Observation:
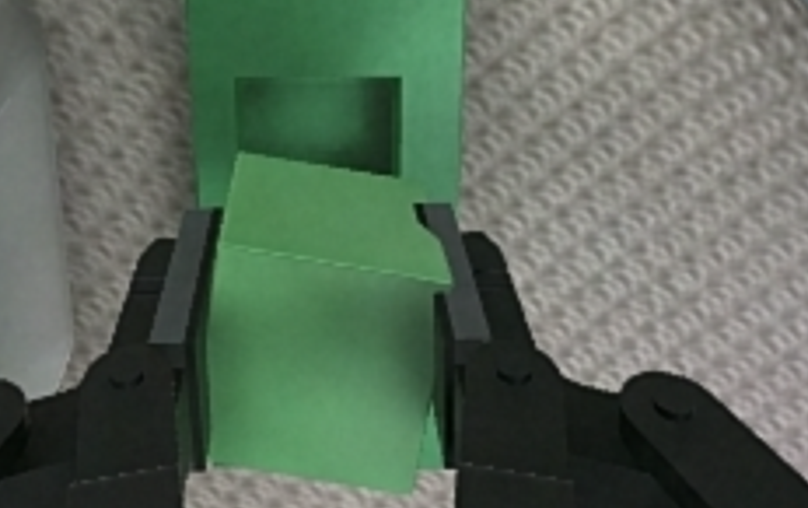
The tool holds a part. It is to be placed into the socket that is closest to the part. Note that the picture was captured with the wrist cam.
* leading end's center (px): (316, 253)
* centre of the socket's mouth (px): (318, 151)
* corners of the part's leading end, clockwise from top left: (238, 150), (425, 180), (392, 354), (211, 323)
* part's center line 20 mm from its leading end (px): (316, 312)
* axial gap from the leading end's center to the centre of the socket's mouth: 34.0 mm
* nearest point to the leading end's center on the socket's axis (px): (320, 243)
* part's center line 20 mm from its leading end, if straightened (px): (317, 327)
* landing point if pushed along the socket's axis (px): (315, 159)
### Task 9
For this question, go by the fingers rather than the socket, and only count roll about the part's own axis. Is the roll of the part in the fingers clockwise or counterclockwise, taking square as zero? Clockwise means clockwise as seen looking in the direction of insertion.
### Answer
clockwise
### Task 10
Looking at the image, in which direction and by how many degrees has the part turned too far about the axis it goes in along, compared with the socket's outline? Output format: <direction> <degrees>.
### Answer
clockwise 10.0
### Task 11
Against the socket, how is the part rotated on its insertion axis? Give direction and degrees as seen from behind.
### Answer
Clockwise 10.0°
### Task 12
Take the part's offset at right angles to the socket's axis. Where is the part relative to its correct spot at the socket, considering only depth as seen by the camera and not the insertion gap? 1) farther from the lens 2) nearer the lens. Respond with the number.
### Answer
1
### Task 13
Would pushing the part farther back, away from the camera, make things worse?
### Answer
Yes
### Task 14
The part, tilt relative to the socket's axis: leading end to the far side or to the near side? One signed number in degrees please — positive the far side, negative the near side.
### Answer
8.1
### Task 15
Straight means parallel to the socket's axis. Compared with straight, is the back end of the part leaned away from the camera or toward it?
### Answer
Toward the camera
